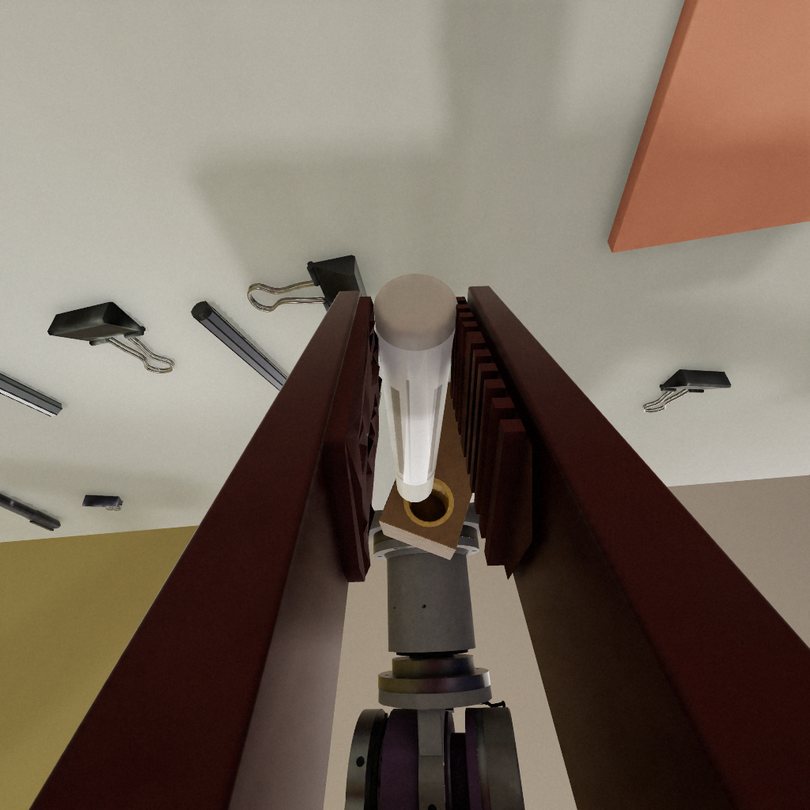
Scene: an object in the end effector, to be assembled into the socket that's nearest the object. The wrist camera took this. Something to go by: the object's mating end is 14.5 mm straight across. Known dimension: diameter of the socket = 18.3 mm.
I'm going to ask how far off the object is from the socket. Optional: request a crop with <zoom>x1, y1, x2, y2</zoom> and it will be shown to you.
<zoom>350, 440, 460, 550</zoom>
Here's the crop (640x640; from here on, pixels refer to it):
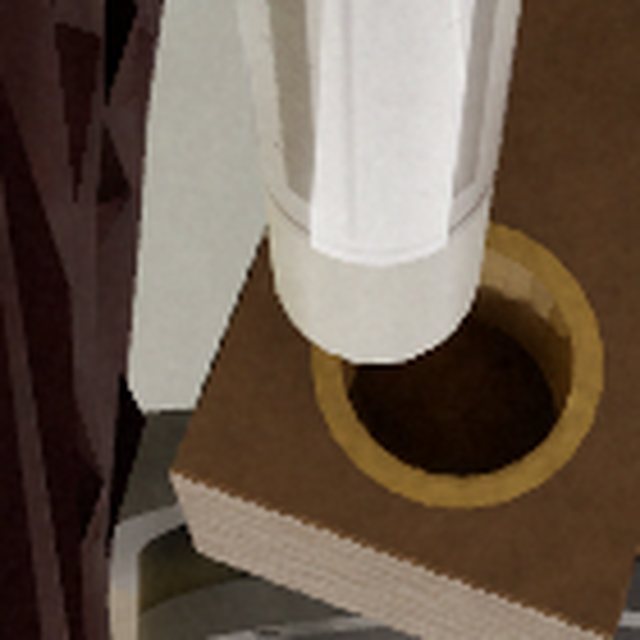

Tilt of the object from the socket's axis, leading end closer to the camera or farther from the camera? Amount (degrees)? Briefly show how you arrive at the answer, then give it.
Leading end at (376, 262)
30 mm back along its center line: (377, 110)
If it were straight, that would be at (376, 105)
The difference has a component of 5.0 px closer to the camera
At about 16.15 px/mm, that's 5.0 / 16.15 = 0.3 mm
Its back end leans asin(0.3 / 30) = 1° that way, so its leading end points farther from the camera
Answer: farther, 1°

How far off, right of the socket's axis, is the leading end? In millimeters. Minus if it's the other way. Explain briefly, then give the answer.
Leading end at (376, 262), socket at (457, 358)
Gap along the axis ≈ 22.9 mm
Pushed straight in, it lands at (376, 352)
Its miss has a component of 80.6 px left
Scale that way ≈ 12.71 px/mm
Offset = 80.6 / 12.71 = 6.3 mm
Answer: -6.3
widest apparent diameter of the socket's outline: 237 px
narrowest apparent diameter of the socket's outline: 230 px
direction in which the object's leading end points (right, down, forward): [0.02, 0.47, 0.88]
